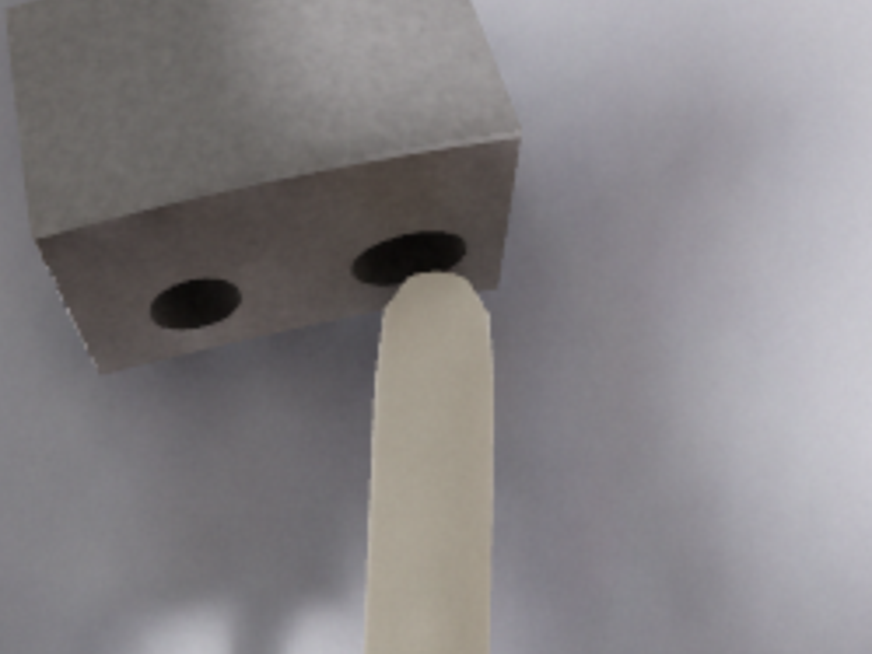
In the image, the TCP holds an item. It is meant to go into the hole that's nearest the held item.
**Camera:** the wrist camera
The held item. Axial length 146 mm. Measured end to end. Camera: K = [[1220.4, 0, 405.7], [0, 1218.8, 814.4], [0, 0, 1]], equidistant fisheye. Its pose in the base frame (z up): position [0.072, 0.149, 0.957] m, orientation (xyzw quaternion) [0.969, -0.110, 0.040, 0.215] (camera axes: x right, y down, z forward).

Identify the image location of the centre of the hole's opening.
(409, 259)
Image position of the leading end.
(437, 284)
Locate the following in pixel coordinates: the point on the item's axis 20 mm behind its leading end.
(432, 448)
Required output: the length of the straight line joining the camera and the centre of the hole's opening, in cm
13.6 cm
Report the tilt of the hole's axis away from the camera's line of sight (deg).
58
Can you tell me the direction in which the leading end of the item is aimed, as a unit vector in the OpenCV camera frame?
[0.03, -0.99, 0.13]
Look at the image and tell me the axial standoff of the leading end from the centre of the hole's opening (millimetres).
3.5
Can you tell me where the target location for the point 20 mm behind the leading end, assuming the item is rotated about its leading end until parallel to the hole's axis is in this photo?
(484, 444)
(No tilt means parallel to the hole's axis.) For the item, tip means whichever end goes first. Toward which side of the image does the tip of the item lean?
Right
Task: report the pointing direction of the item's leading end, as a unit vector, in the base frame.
[0.26, 0.81, -0.52]
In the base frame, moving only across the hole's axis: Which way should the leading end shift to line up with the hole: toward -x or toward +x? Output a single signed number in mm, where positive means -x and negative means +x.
2.2
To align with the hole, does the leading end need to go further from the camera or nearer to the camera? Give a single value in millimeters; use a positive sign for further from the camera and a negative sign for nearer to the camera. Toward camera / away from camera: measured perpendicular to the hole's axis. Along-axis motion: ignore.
-1.0
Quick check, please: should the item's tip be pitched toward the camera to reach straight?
Yes
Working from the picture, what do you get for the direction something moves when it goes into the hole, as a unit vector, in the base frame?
[0.00, 0.85, -0.53]
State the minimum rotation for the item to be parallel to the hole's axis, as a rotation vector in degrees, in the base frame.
[1, 8, 13]
